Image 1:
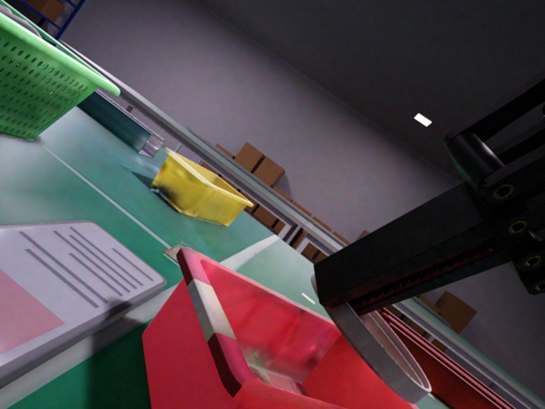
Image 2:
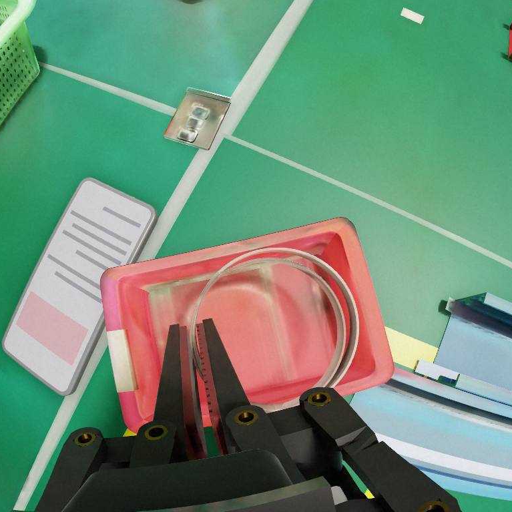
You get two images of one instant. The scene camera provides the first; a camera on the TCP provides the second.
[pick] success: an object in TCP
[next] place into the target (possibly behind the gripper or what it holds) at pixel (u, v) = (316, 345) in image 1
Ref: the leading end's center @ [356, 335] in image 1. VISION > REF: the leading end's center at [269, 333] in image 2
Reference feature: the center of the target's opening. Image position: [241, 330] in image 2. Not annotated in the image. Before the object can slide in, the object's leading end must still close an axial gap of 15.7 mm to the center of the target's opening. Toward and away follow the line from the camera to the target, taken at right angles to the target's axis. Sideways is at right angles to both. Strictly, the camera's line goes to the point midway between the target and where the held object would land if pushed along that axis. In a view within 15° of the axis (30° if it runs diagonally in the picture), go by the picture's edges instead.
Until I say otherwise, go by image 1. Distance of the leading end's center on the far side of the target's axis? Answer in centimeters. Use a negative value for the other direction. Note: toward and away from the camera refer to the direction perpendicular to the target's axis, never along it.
0.8

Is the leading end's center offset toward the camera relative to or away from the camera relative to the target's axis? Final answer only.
away

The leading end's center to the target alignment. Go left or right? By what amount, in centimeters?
left, 1.2 cm

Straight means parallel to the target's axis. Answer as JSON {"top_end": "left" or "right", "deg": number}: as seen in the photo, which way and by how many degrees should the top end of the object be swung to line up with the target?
{"top_end": "left", "deg": 11}
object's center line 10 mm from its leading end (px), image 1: [370, 323]
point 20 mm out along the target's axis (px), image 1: [340, 315]
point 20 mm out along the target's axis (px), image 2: [238, 330]
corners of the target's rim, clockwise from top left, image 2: [114, 277], [338, 228], [378, 373], [141, 423]
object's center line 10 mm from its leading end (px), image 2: [272, 335]
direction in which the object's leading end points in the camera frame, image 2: [-0.12, 0.26, 0.96]
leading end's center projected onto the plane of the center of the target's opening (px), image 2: [269, 332]
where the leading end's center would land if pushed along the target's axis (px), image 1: [338, 358]
